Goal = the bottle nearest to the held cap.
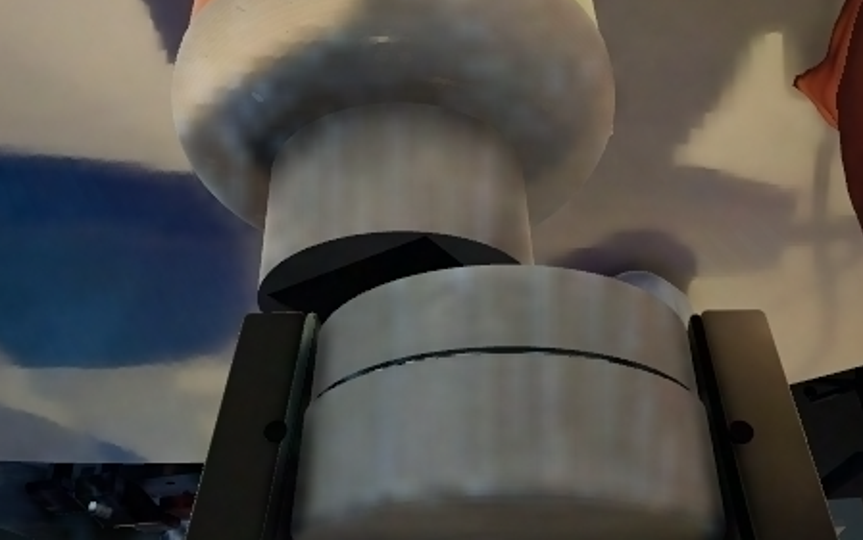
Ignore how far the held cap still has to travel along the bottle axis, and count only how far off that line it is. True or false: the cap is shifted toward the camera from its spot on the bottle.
True
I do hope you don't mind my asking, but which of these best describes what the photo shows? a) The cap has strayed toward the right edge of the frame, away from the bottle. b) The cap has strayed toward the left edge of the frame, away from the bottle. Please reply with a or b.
a
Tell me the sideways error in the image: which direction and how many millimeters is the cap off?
Right, 10.8 mm
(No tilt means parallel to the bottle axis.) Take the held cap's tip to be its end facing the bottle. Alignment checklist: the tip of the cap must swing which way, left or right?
left
